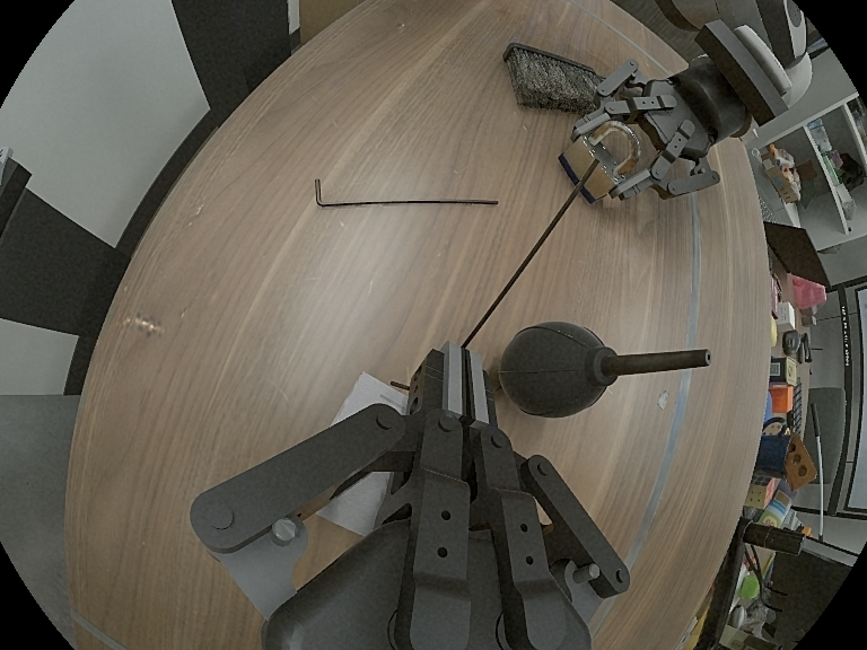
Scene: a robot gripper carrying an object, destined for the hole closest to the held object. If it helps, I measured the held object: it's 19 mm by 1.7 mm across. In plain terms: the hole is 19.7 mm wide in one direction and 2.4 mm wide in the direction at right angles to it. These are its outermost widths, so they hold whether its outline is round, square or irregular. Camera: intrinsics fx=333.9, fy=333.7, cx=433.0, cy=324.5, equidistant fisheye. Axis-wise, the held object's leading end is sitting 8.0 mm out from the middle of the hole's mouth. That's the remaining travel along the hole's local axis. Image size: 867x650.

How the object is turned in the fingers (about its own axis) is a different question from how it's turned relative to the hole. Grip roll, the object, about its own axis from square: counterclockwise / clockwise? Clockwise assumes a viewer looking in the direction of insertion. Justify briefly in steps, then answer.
Across its leading end, its midline runs from (389, 385) to (427, 395)
Square in the fingers, that would run from (389, 383) to (427, 397)
So it's rolled about 8° counterclockwise
Answer: Counterclockwise
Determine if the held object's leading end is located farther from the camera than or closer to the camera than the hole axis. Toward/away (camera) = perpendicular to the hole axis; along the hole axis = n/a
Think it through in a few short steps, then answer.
Leading end at (408, 390), hole at (399, 405)
Gap along the axis ≈ 8.0 mm
Pushed straight in, it lands at (400, 403)
Its miss has a component of 2.8 px farther from the camera
Scale that way ≈ 1.18 px/mm
Offset = 2.8 / 1.18 = 2.4 mm
Answer: Farther
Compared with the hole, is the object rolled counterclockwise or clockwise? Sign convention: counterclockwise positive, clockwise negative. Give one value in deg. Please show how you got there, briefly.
Across its leading end, its midline runs from (389, 385) to (427, 395)
Matched to the hole, that would run from (390, 381) to (427, 399)
So it's rolled about 16° counterclockwise
Answer: 16
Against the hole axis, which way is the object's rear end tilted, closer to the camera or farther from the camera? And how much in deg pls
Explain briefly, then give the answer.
If it were straight, the object would be seen about 60° from end-on
It's seen about 47° from end-on
Its rear end leans 60 - 47 = 13° closer to the camera, so its leading end points farther from the camera
Answer: 13° closer
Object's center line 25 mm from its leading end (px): (435, 353)
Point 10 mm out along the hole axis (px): (410, 390)
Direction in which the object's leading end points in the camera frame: [-0.47, 0.71, 0.52]
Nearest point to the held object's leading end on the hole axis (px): (408, 393)
